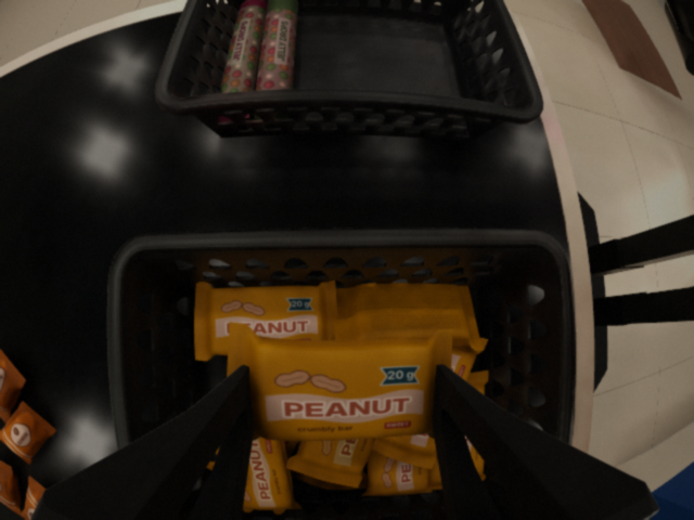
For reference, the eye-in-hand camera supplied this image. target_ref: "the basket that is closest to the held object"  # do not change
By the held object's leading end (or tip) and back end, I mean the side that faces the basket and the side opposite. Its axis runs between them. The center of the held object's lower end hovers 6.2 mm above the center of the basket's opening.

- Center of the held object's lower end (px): (342, 384)
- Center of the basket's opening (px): (352, 436)
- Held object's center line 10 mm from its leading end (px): (344, 397)
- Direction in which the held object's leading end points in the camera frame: [-0.07, -0.07, 0.99]
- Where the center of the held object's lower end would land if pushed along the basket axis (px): (341, 380)
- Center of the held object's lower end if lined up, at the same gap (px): (354, 442)

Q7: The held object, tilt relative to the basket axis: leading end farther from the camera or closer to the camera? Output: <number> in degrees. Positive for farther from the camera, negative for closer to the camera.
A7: -13.2

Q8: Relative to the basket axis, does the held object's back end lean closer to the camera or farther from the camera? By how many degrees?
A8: 13.2 deg farther

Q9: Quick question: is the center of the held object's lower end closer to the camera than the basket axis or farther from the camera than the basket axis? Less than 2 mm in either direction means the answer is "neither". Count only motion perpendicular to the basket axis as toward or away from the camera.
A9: Closer
